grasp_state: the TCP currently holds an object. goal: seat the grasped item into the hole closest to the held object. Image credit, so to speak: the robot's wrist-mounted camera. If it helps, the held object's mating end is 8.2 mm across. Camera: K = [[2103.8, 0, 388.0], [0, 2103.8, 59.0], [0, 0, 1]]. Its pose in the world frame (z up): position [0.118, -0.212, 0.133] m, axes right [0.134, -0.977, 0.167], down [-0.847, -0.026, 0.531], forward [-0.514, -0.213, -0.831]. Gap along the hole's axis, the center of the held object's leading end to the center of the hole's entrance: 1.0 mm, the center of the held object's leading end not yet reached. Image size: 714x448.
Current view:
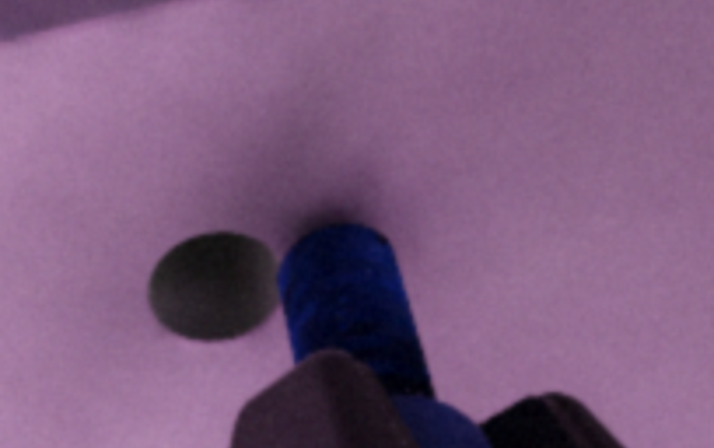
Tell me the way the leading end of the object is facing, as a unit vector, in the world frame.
[0.00, -0.01, -1.00]
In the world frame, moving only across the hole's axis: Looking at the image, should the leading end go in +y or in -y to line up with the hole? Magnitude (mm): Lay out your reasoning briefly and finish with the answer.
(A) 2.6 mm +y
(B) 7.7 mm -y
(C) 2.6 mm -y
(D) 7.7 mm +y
Move right ≈ -8.1 mm, along [0.26, -0.97, 0.00]
Move away from the camera ≈ 0.6 mm, along [-0.97, -0.26, 0.00]
y: -8.1 × -0.97 + 0.6 × -0.26 = 7.7 mm
Final answer: D
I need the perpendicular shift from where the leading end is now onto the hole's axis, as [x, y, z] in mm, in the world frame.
[-2.7, 7.7, 0.0]
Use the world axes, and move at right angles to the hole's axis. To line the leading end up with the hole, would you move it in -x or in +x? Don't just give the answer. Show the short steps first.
Move right ≈ -8.1 mm, along [0.26, -0.97, 0.00]
Move away from the camera ≈ 0.6 mm, along [-0.97, -0.26, 0.00]
x: -8.1 × 0.26 + 0.6 × -0.97 = -2.7 mm
Final answer: -x
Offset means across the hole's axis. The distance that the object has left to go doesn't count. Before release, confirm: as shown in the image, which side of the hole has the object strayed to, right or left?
Right
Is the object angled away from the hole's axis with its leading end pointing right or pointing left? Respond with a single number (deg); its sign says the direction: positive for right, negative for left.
0
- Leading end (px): (336, 268)
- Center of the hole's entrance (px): (217, 289)
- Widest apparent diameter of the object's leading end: 121 px
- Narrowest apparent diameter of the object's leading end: 95 px
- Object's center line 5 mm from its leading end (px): (347, 315)
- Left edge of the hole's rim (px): (150, 303)
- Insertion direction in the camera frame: [-0.17, -0.53, 0.83]
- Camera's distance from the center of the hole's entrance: 14.4 cm
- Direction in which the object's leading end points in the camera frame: [-0.16, -0.53, 0.83]
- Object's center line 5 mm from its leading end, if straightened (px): (347, 315)
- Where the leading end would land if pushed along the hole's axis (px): (334, 258)
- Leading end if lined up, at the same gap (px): (218, 299)
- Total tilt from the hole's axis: 0°
